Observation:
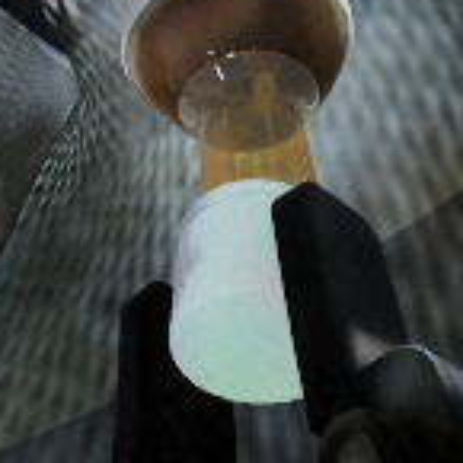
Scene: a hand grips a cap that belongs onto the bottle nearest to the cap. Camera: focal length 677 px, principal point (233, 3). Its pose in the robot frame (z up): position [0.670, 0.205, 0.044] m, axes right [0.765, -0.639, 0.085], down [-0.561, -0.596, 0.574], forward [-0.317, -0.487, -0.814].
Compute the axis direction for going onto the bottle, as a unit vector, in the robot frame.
[0.00, 0.00, -1.00]

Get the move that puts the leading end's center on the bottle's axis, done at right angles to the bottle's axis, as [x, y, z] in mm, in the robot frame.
[-0.2, -4.5, 0.0]

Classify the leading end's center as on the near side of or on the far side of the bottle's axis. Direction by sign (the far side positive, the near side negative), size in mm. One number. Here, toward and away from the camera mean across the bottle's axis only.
-3.9

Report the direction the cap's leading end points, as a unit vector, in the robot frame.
[0.01, -0.13, -0.99]

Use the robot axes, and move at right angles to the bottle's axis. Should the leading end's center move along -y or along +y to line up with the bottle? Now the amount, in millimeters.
-y, 4.5 mm

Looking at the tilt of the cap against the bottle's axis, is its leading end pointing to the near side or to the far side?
far side

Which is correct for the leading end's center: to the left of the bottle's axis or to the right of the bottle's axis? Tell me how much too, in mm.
left, 2.3 mm

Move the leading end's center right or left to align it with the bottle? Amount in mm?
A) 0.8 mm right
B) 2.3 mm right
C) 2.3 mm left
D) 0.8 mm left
B

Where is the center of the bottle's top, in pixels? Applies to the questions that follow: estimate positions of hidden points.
(264, 212)

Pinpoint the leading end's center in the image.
(256, 237)

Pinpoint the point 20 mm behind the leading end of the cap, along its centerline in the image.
(259, 331)

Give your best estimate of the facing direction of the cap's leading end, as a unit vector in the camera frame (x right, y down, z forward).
[0.00, -0.50, 0.87]

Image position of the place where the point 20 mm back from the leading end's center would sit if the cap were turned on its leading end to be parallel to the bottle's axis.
(269, 337)

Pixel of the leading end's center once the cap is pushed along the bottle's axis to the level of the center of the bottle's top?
(252, 202)
